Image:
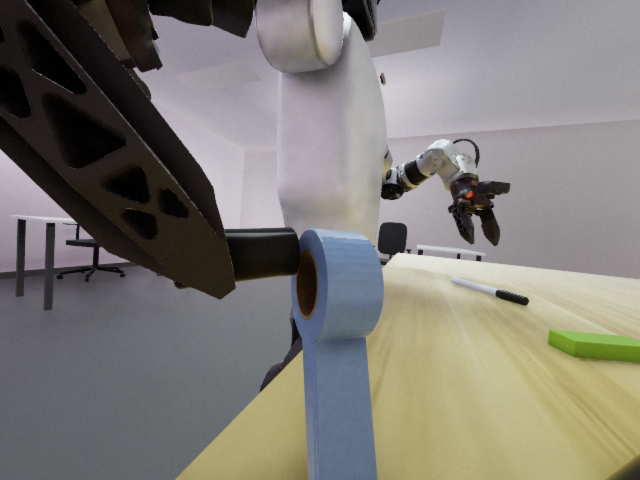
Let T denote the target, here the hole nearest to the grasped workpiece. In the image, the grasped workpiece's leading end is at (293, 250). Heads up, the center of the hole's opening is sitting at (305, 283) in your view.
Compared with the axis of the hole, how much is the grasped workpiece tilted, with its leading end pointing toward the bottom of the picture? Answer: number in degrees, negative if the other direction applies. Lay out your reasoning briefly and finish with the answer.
Leading end at (293, 250)
20 mm back along its center line: (237, 255)
If it were straight, that would be at (237, 248)
The difference has a component of 6.9 px toward the bottom of the picture
At about 2.88 px/mm, that's 6.9 / 2.88 = 2.4 mm
Its back end leans asin(2.4 / 20) = 7° that way, so its leading end points toward the top of the picture
Answer: -7
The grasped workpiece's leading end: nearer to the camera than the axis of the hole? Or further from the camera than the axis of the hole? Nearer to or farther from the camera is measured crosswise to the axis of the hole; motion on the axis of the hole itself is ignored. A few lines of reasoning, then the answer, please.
Leading end at (293, 250), hole at (305, 283)
Gap along the axis ≈ 2.5 mm
Pushed straight in, it lands at (299, 251)
Its miss has a component of 7.1 px further from the camera
Scale that way ≈ 0.84 px/mm
Offset = 7.1 / 0.84 = 8.5 mm
Answer: further
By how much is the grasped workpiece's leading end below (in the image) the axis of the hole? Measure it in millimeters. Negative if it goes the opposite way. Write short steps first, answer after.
Leading end at (293, 250), hole at (305, 283)
Gap along the axis ≈ 2.5 mm
Pushed straight in, it lands at (299, 251)
Its miss has a component of 32.2 px toward the top of the picture
Scale that way ≈ 2.75 px/mm
Offset = 32.2 / 2.75 = 11.7 mm
Answer: -11.7
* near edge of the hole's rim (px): (316, 286)
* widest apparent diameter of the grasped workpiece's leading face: 48 px
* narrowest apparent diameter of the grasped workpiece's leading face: 14 px
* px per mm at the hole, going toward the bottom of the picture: 2.9
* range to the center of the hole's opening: 8.0 cm
